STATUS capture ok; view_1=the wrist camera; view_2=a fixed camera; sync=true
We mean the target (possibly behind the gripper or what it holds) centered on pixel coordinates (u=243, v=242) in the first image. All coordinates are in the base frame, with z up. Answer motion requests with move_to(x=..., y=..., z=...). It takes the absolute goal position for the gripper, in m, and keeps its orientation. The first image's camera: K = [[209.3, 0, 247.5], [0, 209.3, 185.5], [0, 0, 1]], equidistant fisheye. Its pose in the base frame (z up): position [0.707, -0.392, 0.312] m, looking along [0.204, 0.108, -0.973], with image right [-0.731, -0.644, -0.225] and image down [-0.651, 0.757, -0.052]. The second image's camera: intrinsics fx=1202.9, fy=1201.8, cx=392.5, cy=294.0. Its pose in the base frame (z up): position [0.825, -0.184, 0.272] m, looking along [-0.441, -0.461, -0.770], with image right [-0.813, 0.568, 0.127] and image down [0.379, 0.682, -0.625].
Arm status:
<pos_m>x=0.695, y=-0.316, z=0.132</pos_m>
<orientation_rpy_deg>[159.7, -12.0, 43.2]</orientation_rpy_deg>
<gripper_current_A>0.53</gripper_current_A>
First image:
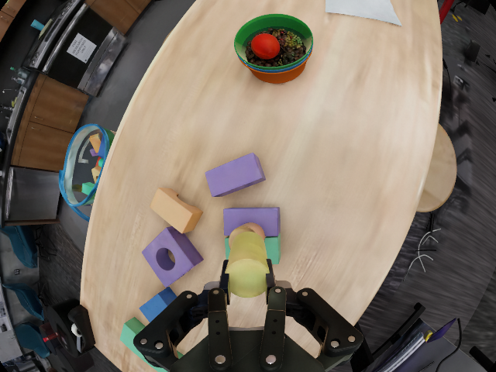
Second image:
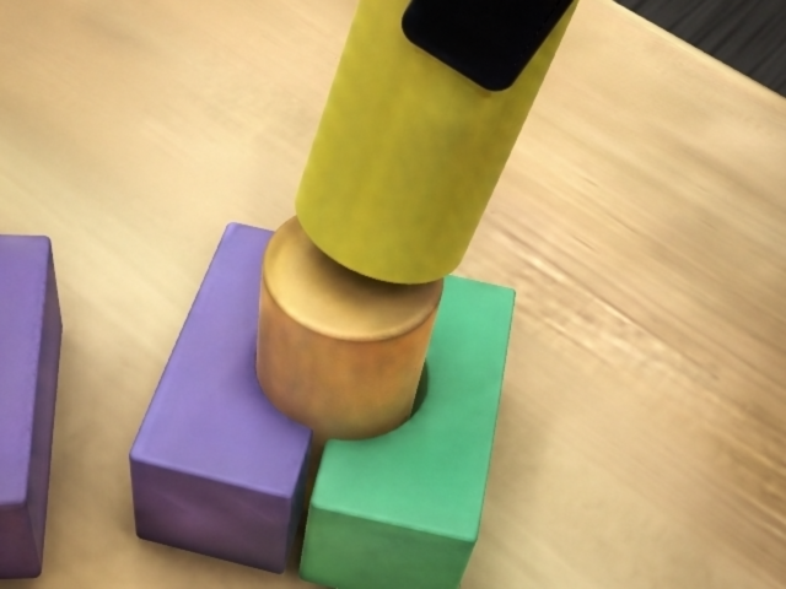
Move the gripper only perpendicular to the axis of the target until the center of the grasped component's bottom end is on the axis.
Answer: move_to(x=0.702, y=-0.313, z=0.132)
